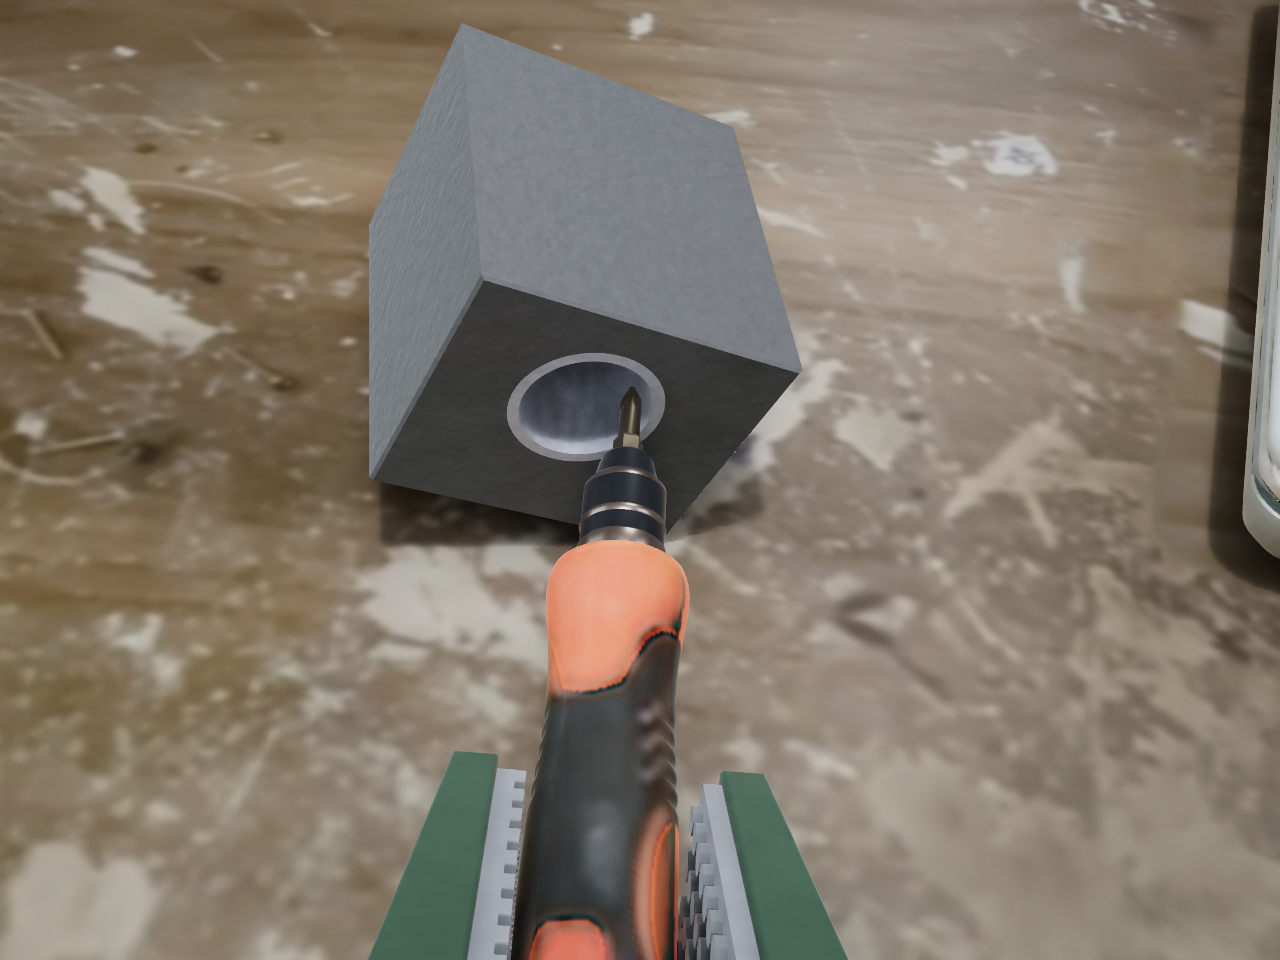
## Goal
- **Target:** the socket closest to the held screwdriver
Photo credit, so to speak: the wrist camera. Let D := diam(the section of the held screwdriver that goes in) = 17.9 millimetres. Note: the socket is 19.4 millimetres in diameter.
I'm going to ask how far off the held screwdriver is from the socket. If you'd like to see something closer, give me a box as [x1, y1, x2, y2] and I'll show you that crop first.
[350, 210, 1040, 900]
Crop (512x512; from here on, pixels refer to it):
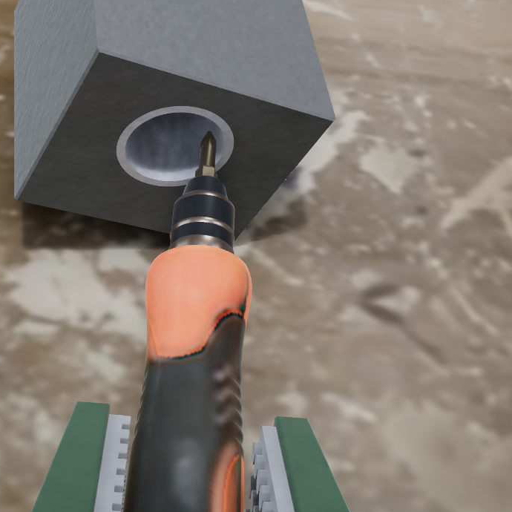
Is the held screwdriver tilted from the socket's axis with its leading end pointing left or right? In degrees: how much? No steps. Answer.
10 deg right
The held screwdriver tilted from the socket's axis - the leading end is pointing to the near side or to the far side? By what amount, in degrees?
2 deg to the near side
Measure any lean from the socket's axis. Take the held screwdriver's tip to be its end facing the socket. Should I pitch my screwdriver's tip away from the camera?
Yes.
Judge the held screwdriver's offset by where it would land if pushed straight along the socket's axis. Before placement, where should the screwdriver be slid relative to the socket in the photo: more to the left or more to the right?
It should be slid more to the left.
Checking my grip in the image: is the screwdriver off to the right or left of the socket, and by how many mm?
Right, 6.9 mm
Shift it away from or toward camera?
Away
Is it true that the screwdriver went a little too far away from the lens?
No
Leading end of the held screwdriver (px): (209, 132)
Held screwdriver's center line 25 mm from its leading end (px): (202, 240)
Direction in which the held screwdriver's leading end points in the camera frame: [0.05, -0.80, 0.60]
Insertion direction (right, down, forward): [-0.13, -0.77, 0.63]
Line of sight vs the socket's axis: 48 deg
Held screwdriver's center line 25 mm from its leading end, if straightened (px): (227, 236)
